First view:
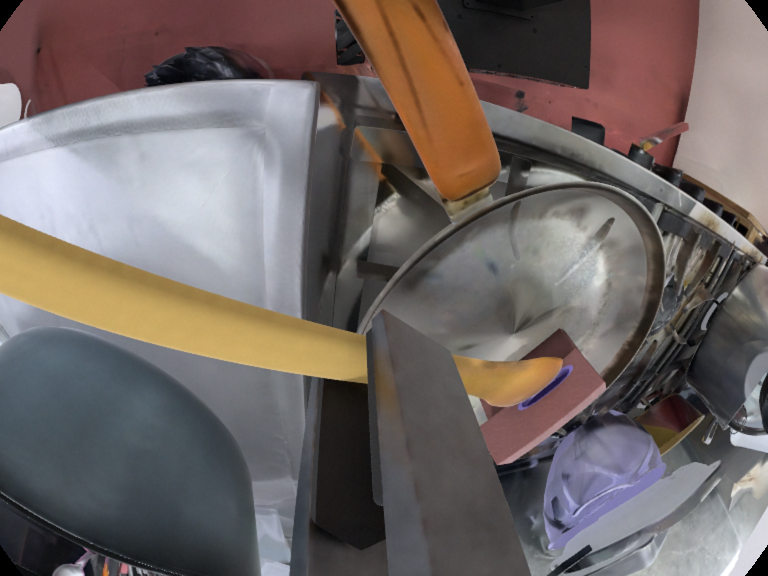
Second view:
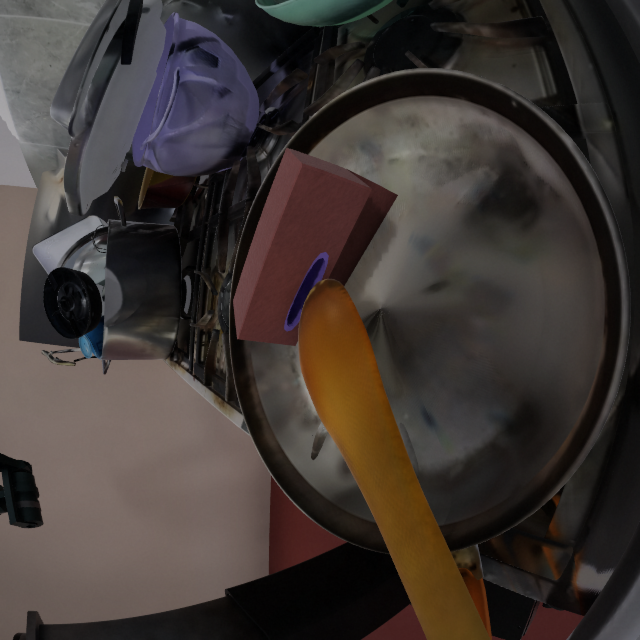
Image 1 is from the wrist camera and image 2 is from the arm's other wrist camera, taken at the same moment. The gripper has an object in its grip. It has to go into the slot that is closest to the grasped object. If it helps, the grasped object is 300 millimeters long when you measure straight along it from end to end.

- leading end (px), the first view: (545, 384)
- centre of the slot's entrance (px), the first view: (545, 388)
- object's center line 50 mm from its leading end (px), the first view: (522, 382)
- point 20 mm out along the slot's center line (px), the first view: (539, 383)
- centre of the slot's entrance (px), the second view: (305, 294)
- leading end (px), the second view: (307, 301)
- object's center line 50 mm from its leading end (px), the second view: (337, 369)
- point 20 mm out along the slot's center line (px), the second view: (315, 321)
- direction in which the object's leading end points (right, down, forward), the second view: [-0.25, -0.54, 0.81]
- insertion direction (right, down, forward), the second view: [-0.26, -0.64, 0.72]
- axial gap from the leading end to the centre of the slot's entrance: 3.2 mm
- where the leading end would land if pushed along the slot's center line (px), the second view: (305, 297)
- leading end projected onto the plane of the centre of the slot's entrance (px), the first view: (546, 385)
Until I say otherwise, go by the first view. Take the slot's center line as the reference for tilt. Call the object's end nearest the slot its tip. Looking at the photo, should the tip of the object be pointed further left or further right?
It should be pointed further left.
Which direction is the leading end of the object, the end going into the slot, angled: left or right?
right
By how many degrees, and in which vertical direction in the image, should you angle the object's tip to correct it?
7° down
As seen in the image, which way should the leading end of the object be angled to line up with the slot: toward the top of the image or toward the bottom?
bottom
